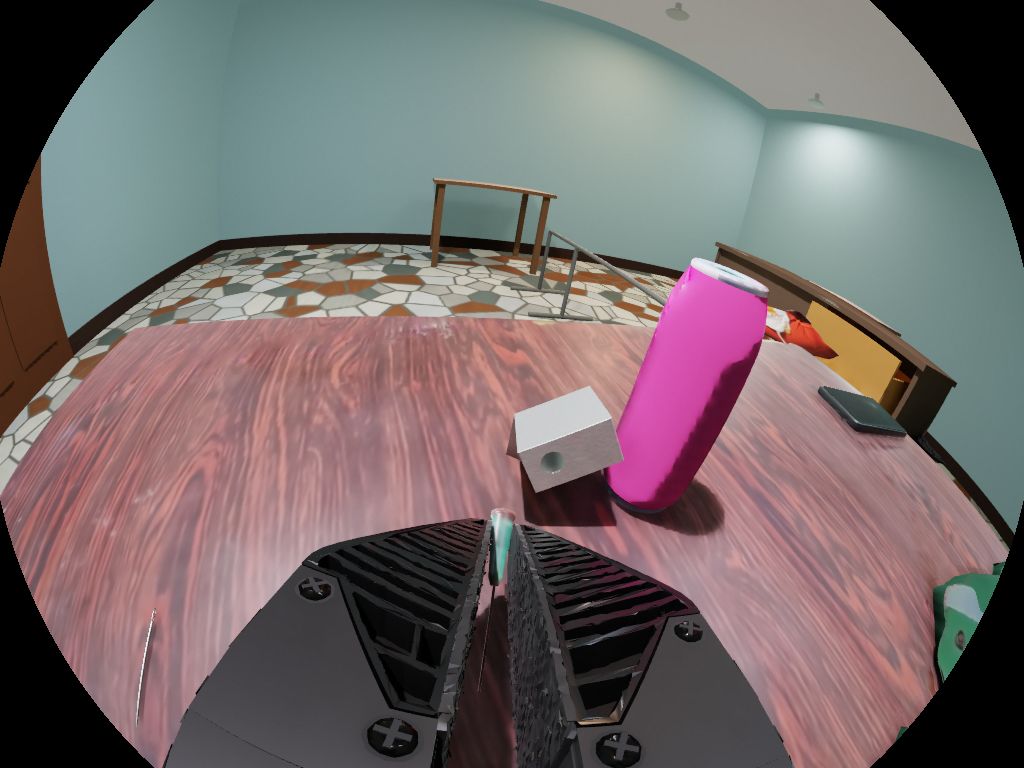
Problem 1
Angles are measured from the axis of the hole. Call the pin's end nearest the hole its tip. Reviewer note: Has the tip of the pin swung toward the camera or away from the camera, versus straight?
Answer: The tip has swung 23.9° toward the camera.

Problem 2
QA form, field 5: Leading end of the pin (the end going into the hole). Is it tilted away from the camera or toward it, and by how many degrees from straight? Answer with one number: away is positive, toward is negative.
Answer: -23.9°

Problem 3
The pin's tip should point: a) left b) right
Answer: a

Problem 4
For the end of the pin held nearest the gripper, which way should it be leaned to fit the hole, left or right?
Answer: right

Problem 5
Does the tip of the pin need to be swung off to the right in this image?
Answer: No.

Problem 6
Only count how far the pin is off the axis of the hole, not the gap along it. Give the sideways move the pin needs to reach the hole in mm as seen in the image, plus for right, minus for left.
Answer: +17.2 mm

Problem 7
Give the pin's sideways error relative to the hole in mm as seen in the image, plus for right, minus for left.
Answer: -17.2 mm

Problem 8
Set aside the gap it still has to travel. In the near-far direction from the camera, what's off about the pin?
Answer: It's too near the camera.

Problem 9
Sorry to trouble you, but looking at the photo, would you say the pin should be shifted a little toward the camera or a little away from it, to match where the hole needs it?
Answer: away

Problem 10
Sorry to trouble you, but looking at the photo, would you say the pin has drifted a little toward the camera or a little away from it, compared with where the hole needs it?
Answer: toward
